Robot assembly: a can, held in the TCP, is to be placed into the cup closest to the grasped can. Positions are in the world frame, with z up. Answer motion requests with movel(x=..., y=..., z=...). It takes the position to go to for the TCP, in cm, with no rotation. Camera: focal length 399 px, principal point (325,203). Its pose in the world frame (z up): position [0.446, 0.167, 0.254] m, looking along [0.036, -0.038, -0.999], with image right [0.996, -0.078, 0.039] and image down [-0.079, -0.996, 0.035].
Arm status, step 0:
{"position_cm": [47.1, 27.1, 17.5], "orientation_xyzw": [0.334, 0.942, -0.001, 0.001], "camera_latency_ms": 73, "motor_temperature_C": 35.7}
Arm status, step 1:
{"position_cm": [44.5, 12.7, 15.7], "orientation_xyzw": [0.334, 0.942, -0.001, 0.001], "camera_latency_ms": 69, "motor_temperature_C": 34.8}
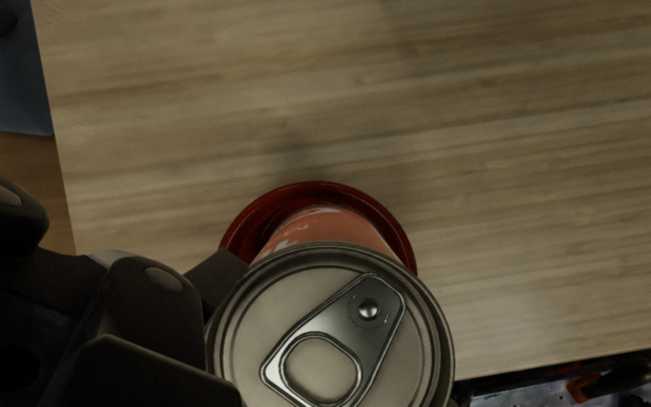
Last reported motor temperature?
34.8 C
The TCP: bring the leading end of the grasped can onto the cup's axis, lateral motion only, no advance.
movel(x=44.0, y=11.8, z=15.7)
